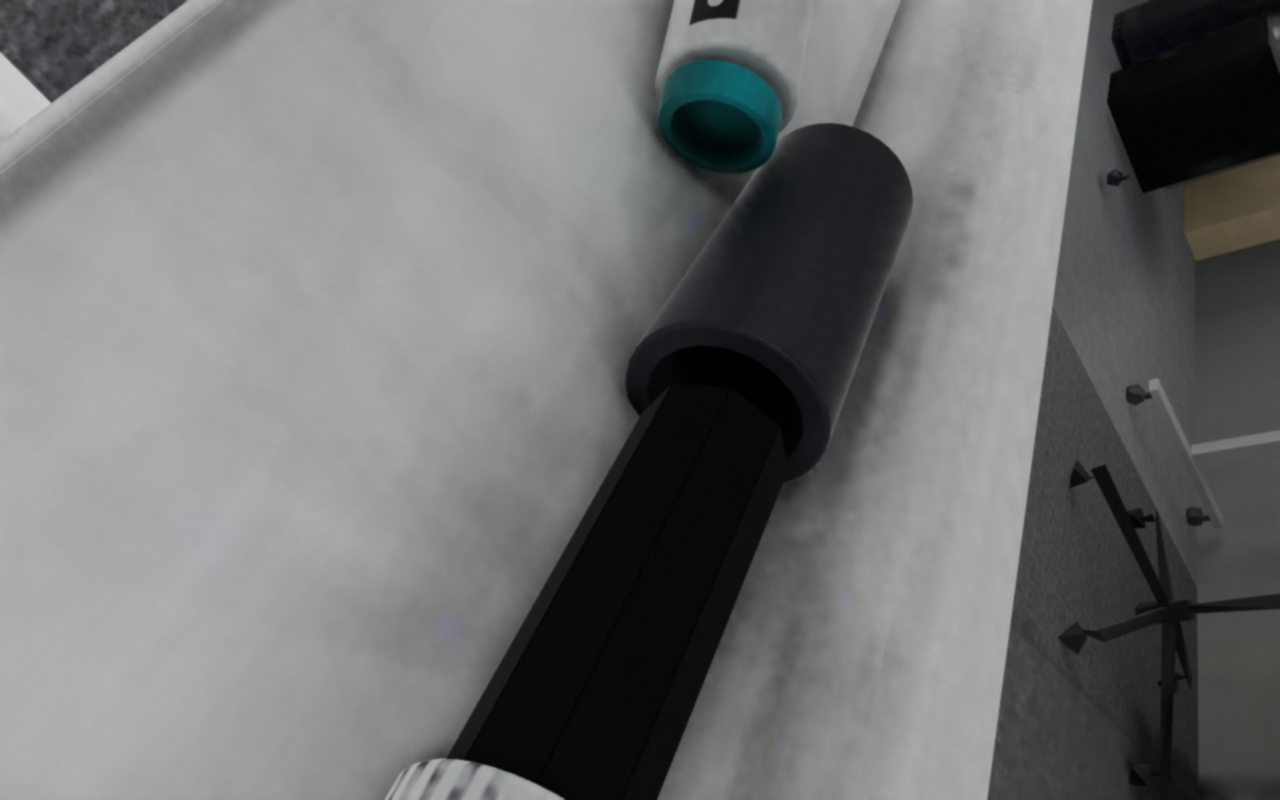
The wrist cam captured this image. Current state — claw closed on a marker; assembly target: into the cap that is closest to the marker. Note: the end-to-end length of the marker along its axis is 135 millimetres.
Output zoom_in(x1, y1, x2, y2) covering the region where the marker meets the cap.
zoom_in(420, 50, 1170, 800)
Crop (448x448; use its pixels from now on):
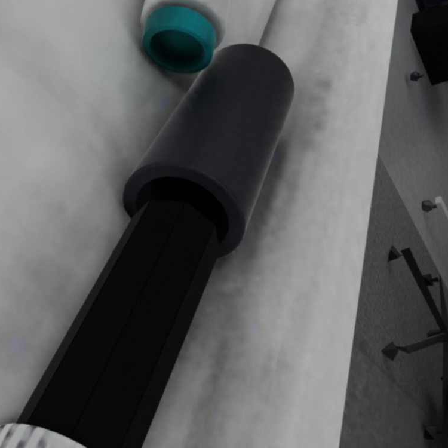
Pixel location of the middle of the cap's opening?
[182, 214]
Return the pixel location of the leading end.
[175, 234]
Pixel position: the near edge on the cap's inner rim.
[198, 181]
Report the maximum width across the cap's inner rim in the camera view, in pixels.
98 px
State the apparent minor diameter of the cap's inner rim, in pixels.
68 px
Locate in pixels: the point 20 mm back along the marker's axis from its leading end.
[125, 338]
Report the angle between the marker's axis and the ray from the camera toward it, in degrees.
47 degrees
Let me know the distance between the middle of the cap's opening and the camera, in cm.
10.0 cm
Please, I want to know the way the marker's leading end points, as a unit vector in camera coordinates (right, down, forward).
[0.37, -0.63, 0.68]
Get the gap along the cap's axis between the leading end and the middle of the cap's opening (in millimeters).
5.8 mm
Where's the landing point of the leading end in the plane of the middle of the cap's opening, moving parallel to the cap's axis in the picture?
[188, 209]
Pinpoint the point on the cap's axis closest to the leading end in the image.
[169, 238]
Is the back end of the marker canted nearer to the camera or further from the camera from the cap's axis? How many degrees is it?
0 degrees
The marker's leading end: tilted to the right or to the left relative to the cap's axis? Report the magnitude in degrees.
left, 1 degree
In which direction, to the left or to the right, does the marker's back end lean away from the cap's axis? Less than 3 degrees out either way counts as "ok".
ok
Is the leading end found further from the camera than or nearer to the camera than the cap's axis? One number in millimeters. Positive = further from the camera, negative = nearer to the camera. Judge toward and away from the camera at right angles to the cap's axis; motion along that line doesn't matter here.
-1.6
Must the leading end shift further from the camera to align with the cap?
yes
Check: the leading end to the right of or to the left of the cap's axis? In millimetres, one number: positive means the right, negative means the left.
0.5
